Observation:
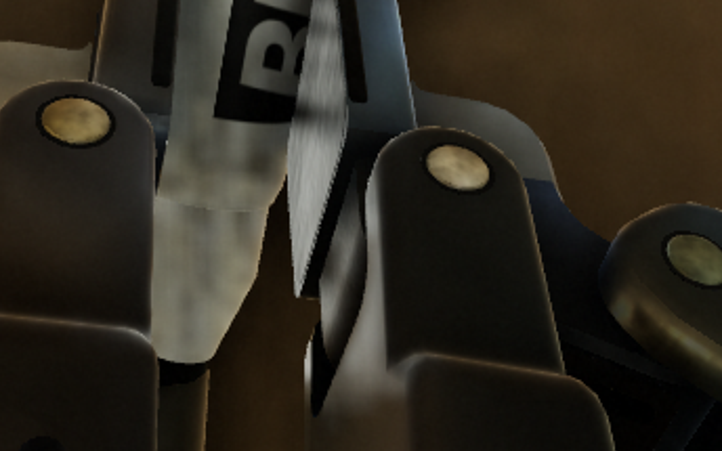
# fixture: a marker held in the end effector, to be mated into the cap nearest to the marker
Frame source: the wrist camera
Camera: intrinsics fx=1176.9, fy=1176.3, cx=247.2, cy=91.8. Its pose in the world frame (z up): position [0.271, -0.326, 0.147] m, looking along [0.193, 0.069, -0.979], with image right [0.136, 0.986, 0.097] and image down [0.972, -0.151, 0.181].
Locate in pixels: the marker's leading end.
x=178, y=348
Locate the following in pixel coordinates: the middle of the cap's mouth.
x=143, y=360
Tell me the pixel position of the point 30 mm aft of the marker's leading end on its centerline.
x=222, y=90
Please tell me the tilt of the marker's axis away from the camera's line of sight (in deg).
68°
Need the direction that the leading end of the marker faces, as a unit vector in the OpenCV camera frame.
[-0.17, 0.97, 0.17]
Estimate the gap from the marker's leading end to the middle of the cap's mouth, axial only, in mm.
3 mm
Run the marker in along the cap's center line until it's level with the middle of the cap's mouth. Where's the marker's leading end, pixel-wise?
x=174, y=374
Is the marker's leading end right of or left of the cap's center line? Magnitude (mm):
Right, 4 mm
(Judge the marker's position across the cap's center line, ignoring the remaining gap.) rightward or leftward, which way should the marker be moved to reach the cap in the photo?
leftward
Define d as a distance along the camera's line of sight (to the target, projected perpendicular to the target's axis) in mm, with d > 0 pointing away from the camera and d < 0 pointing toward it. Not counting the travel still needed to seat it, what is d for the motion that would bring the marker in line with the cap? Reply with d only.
3
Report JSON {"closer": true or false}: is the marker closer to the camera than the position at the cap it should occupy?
{"closer": true}
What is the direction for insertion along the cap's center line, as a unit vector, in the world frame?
[0.96, -0.29, 0.01]
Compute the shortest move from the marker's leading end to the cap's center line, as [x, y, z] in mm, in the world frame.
[-1.0, -3.3, -3.1]
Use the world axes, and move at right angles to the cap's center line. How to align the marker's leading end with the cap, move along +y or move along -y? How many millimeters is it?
-y, 3 mm
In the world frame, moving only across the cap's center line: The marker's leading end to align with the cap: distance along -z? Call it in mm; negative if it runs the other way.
3
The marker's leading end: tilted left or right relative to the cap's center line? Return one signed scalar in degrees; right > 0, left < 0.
-1
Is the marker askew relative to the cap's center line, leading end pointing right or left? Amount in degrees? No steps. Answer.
Left, 1°
